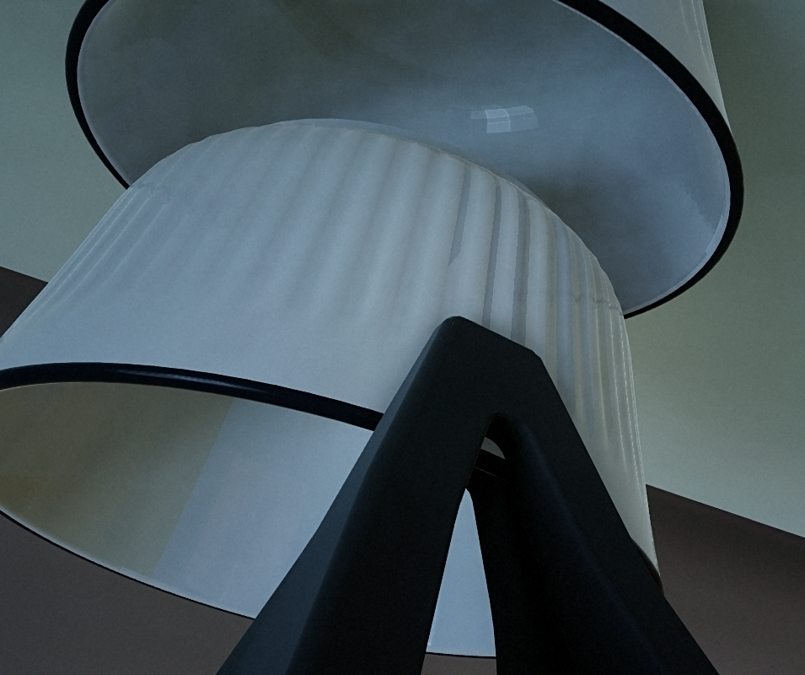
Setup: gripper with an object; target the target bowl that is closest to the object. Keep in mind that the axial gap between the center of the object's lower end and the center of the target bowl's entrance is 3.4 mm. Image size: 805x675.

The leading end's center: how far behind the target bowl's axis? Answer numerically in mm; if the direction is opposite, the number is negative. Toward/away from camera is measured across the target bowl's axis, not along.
+17.6
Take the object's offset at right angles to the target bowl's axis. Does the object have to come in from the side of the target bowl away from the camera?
Yes
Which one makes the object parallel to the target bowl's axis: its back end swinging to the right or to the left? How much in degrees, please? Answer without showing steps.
2.1 deg right
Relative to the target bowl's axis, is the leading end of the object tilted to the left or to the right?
right
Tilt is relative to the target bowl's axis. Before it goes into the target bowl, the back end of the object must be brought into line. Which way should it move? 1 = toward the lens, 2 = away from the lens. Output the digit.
2
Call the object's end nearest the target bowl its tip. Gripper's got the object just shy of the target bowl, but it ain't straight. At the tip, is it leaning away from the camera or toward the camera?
Away
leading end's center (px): (389,250)
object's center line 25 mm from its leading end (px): (355,369)
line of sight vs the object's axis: 58.0 deg
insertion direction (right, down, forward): [0.16, -0.89, 0.43]
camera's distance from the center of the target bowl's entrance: 19.0 cm
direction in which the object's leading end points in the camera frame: [0.18, -0.85, 0.49]
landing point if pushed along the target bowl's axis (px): (393,234)
